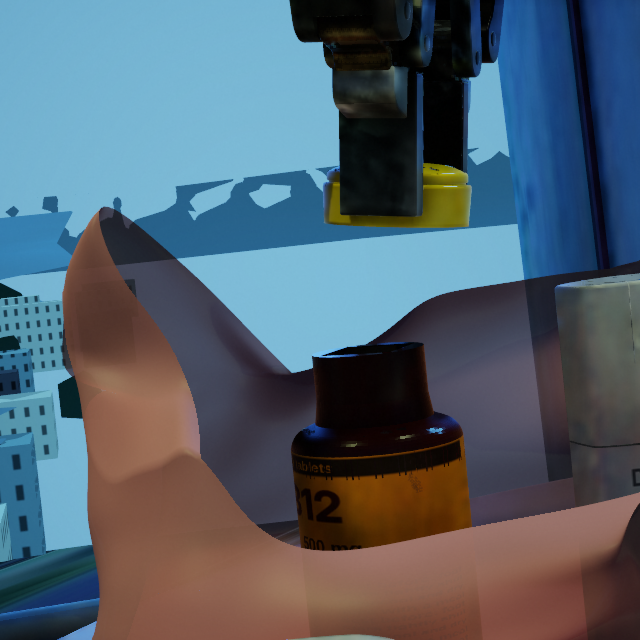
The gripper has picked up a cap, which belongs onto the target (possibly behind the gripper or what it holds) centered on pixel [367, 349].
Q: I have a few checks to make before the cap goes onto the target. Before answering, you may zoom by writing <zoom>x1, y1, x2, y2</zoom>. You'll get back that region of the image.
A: <zoom>240, 110, 550, 420</zoom>
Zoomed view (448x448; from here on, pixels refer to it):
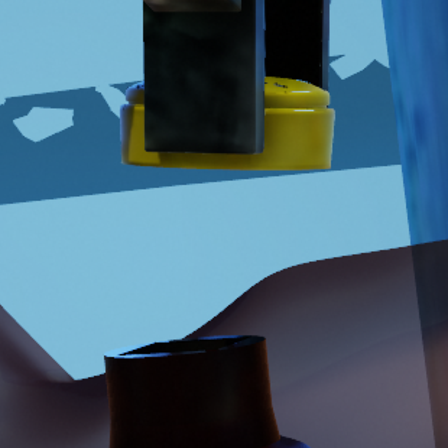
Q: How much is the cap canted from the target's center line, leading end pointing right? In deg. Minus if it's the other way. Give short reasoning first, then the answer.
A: Leading end at [225, 165]
10 mm back along its center line: [227, 112]
If it were straight, that would be at [220, 112]
The difference has a component of 6.3 px right
At about 5.24 px/mm, that's 6.3 / 5.24 = 1.2 mm
Its top leans asin(1.2 / 10) = 7° that way, so its leading end points left
So: -7
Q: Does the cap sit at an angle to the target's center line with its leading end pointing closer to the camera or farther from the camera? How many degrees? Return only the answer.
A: 2° farther
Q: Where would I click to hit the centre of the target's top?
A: [184, 346]
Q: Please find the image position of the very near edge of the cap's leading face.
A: [227, 169]
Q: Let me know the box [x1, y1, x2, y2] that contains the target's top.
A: [103, 335, 265, 357]
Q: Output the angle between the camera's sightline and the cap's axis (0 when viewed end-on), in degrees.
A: 88
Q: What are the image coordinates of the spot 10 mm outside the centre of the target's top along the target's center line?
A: [179, 295]
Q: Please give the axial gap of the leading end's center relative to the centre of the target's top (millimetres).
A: 34.2
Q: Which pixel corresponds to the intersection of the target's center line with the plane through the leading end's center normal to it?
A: [167, 170]
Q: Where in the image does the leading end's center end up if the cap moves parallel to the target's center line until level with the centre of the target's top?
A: [242, 342]
